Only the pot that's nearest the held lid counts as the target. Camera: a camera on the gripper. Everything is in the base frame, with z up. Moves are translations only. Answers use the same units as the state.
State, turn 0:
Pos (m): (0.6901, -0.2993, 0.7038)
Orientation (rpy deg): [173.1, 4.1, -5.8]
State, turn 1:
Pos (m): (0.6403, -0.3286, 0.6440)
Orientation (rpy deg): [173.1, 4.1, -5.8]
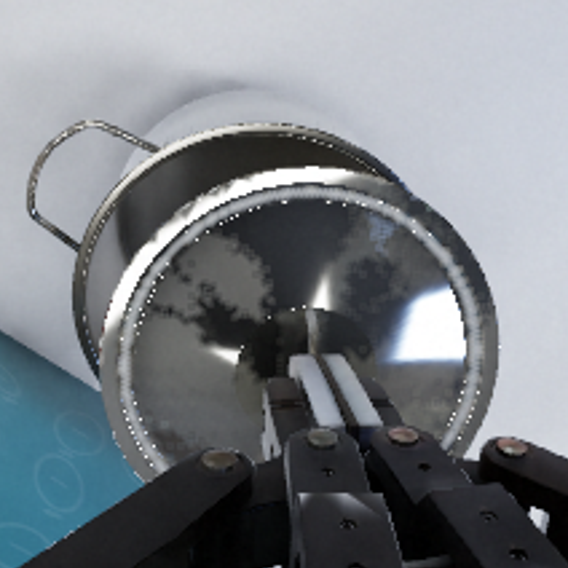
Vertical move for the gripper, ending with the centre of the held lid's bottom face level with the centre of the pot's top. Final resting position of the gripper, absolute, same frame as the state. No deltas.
(0.6403, -0.3286, 0.6309)
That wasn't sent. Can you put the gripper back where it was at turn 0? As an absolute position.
(0.6901, -0.2993, 0.7038)
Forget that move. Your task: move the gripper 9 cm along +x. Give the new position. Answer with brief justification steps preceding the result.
Now at (0.6403, -0.3286, 0.6440)
Move by (0.0900, 0.0000, 0.0000)
x: 0.6403 + 0.0900 = 0.7303
y: -0.3286 + 0.0000 = -0.3286
z: 0.6440 + 0.0000 = 0.6440
Answer: (0.7303, -0.3286, 0.6440)
